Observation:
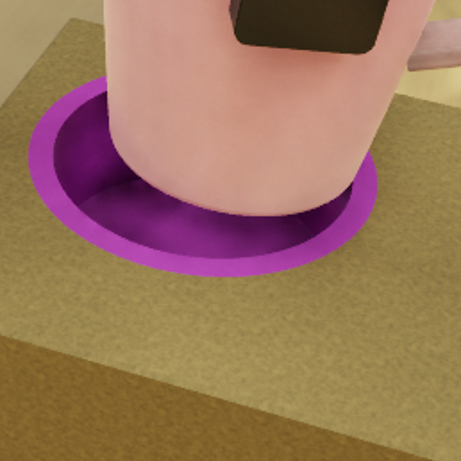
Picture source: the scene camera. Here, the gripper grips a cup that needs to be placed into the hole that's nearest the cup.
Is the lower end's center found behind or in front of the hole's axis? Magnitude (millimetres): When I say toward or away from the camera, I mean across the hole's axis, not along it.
2.2 mm in front
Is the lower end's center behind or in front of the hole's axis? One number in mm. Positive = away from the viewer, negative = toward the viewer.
-2.2
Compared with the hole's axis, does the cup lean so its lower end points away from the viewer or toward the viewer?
Toward
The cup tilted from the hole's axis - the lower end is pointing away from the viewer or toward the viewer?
Toward
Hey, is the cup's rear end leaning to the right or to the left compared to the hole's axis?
Right
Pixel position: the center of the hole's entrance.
[203, 158]
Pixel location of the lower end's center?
[232, 145]
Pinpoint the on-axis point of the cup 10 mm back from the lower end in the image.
[241, 100]
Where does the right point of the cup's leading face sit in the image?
[355, 166]
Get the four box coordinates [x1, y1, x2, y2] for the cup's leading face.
[109, 80, 355, 221]
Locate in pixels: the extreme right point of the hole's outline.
[353, 178]
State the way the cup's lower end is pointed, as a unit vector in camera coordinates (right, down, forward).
[-0.14, 0.85, 0.51]
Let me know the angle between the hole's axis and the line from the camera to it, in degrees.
54
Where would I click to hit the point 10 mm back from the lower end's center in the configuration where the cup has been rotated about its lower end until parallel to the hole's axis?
[238, 101]
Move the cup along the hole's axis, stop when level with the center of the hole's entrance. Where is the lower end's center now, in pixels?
[229, 168]
